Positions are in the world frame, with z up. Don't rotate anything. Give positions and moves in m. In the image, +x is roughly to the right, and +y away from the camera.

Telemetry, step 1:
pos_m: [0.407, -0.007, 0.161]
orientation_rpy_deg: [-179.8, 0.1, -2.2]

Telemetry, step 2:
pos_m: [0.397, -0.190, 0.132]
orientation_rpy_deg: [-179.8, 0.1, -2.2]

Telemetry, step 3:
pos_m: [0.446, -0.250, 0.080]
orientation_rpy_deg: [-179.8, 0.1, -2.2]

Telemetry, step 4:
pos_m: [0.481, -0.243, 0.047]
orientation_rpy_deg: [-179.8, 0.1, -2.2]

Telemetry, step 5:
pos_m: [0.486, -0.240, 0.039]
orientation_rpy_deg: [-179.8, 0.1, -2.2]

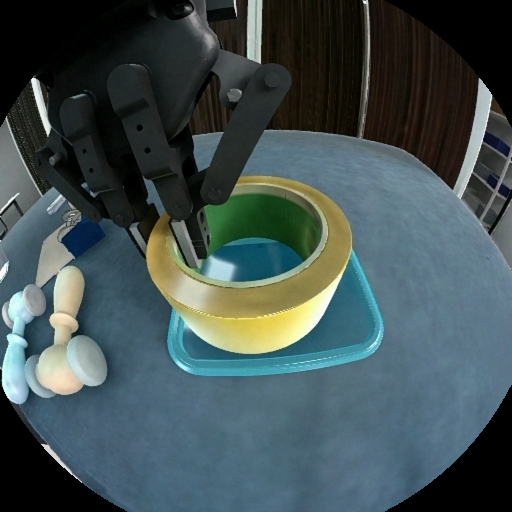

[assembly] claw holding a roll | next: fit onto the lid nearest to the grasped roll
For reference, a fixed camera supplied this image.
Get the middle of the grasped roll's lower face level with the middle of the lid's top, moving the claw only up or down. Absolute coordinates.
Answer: [0.486, -0.240, 0.034]

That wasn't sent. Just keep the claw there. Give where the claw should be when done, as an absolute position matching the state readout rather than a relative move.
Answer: [0.486, -0.240, 0.039]
